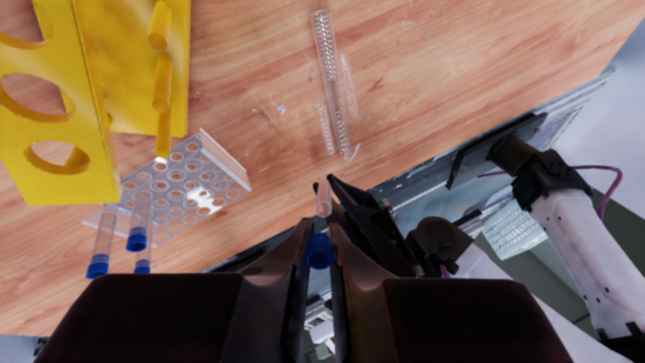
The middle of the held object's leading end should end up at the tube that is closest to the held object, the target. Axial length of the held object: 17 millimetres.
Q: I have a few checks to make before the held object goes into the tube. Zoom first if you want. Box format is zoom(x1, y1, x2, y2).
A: zoom(270, 180, 370, 280)
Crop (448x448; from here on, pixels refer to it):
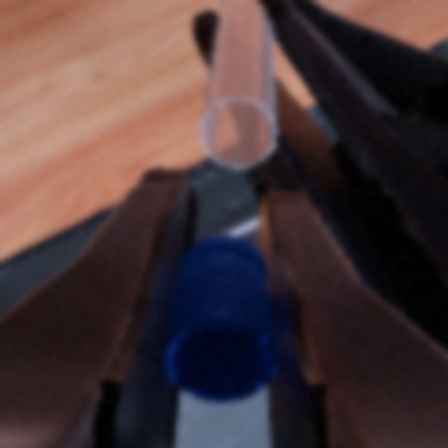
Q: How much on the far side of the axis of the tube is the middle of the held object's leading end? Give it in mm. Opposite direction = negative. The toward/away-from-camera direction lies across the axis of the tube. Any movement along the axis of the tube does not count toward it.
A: 3.2
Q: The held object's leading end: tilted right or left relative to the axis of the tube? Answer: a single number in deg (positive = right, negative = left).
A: -1
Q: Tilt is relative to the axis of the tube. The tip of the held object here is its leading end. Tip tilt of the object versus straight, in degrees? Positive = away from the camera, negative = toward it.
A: -10°
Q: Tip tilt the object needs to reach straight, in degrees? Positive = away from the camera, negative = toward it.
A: +10°
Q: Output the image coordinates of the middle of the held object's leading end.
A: [223, 261]
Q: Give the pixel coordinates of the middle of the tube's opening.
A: [238, 133]
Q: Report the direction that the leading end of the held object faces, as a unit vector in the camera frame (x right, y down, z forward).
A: [0.02, -0.46, 0.89]
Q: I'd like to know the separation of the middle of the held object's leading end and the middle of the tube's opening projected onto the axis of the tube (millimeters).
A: 32.5 mm
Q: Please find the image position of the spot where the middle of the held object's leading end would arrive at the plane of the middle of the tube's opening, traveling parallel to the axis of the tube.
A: [231, 151]
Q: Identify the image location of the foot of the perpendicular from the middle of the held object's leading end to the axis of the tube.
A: [231, 239]
